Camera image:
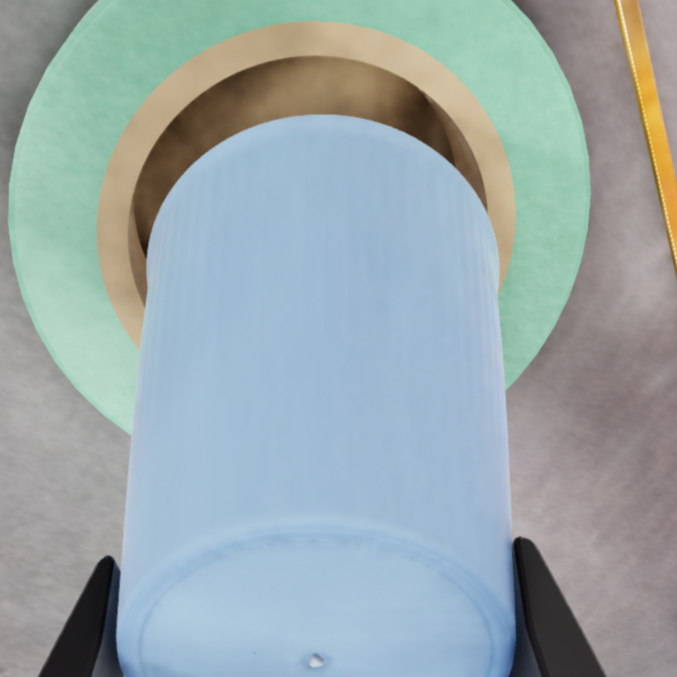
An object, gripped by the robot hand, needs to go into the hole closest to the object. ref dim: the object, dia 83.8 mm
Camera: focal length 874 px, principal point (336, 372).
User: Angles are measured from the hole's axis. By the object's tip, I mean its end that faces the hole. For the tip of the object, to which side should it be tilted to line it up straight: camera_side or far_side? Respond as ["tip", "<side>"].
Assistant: ["tip", "far_side"]
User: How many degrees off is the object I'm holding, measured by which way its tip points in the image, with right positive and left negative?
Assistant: 10°
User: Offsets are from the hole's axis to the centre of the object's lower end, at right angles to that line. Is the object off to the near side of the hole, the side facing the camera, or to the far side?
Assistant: far
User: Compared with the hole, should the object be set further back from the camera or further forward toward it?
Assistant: Further forward
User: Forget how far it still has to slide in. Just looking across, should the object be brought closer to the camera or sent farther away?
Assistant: closer
